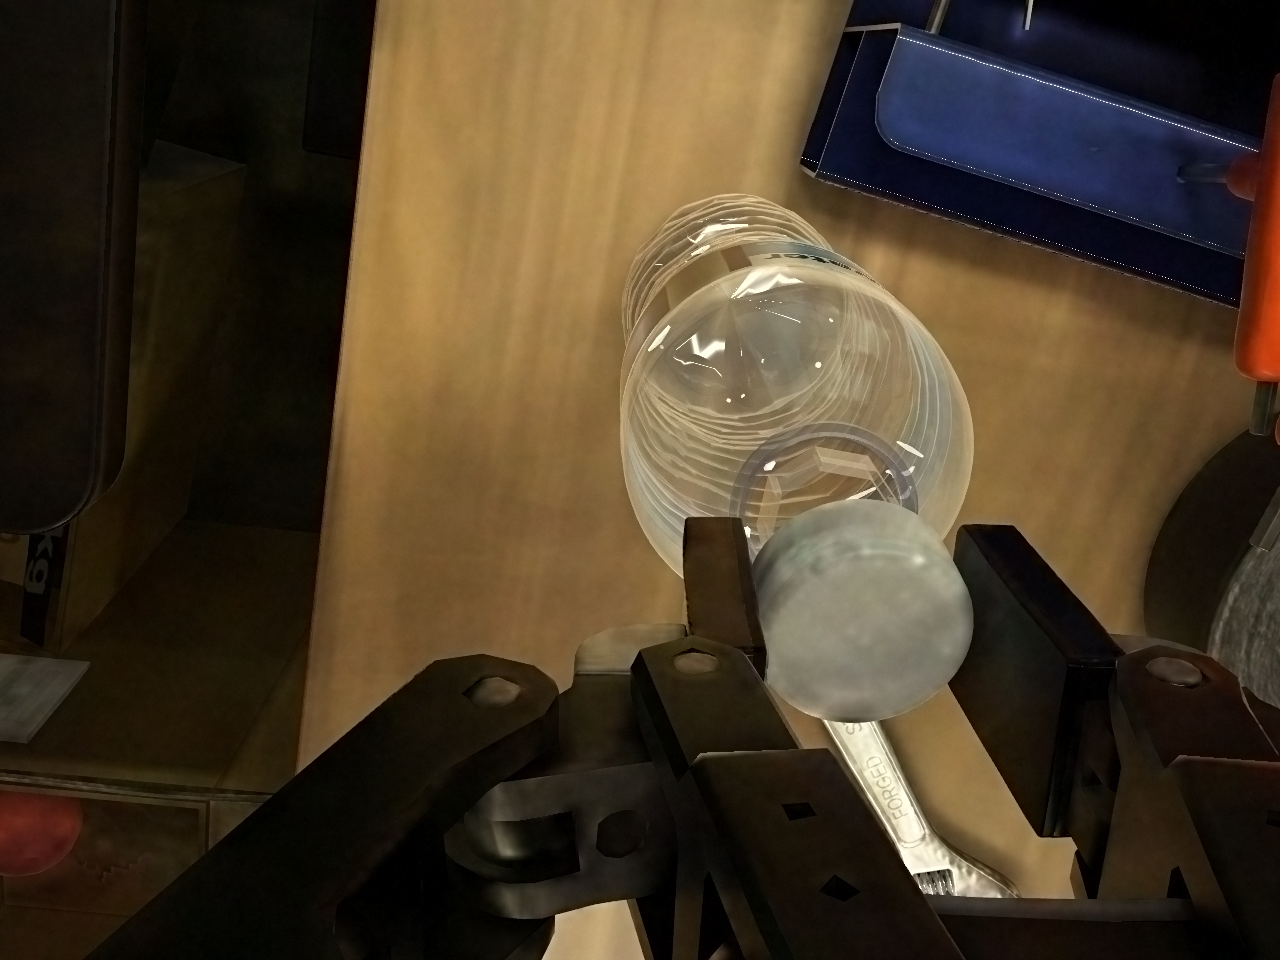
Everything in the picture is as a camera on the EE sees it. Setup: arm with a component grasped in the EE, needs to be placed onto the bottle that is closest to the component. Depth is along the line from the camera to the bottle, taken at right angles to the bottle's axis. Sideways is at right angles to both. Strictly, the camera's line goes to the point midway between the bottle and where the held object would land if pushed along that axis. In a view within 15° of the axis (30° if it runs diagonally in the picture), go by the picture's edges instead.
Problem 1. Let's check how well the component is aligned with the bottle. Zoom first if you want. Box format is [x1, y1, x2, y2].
[660, 330, 1060, 730]
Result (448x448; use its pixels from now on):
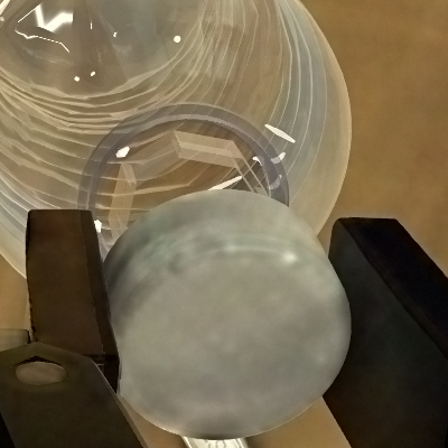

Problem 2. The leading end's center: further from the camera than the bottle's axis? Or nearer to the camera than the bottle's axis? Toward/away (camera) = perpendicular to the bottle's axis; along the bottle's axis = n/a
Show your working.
Leading end at (211, 292), bottle at (193, 224)
Gap along the axis ≈ 31.8 mm
Pushed straight on, it lands at (175, 196)
Its miss has a component of 33.1 px nearer to the camera
Scale that way ≈ 7.0 px/mm
Offset = 33.1 / 7.0 = 4.7 mm
Answer: Nearer

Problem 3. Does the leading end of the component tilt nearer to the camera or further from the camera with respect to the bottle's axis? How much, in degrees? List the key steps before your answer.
Leading end at (211, 292)
10 mm back along its center line: (227, 345)
If it were straight, that would be at (225, 329)
The difference has a component of 15.8 px further from the camera
At about 8.53 px/mm, that's 15.8 / 8.53 = 1.9 mm
Its rear end leans asin(1.9 / 10) = 11° that way, so its leading end points nearer to the camera
Answer: Nearer, 11°

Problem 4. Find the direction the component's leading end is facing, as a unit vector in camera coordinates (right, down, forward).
[-0.03, -0.49, 0.87]
